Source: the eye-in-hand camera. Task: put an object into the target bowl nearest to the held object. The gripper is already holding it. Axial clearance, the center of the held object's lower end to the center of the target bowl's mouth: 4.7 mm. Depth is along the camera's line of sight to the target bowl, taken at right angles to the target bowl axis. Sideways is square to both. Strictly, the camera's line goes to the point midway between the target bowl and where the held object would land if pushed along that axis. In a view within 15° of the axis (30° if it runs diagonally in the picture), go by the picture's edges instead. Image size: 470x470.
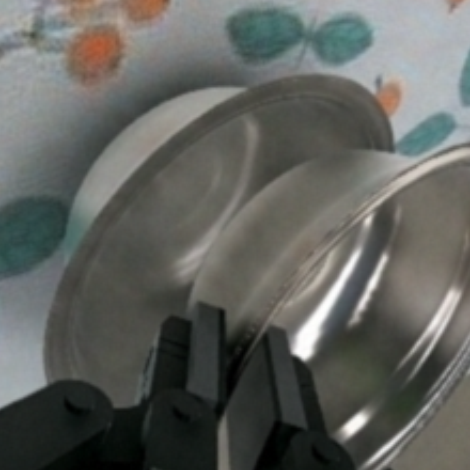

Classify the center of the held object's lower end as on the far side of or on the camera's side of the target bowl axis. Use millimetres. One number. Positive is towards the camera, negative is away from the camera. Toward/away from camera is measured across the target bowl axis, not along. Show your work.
Leading end at (284, 259), target bowl at (246, 263)
Gap along the axis ≈ 4.7 mm
Pushed straight in, it lands at (274, 250)
Its miss has a component of 11.9 px away from the camera
Scale that way ≈ 1.65 px/mm
Offset = 11.9 / 1.65 = 7.2 mm
Answer: -7.2

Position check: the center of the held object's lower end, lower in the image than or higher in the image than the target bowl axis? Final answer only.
higher

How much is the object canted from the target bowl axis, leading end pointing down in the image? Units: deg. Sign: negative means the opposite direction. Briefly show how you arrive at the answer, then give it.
Leading end at (284, 259)
30 mm back along its center line: (350, 319)
If it were straight, that would be at (349, 322)
The difference has a component of 2.3 px up in the image
At about 3.47 px/mm, that's 2.3 / 3.47 = 0.7 mm
Its back end leans asin(0.7 / 30) = 1° that way, so its leading end points down in the image
Answer: 1

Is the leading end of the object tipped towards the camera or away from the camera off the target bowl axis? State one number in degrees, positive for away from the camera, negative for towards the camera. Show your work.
Leading end at (284, 259)
30 mm back along its center line: (350, 319)
If it were straight, that would be at (349, 322)
The difference has a component of 1.4 px towards the camera
At about 1.42 px/mm, that's 1.4 / 1.42 = 1.0 mm
Its back end leans asin(1.0 / 30) = 2° that way, so its leading end points away from the camera
Answer: 2

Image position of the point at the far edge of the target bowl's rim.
(308, 321)

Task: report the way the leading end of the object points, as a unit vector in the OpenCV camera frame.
[-0.61, -0.41, 0.68]

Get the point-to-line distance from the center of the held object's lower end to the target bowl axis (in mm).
11.7
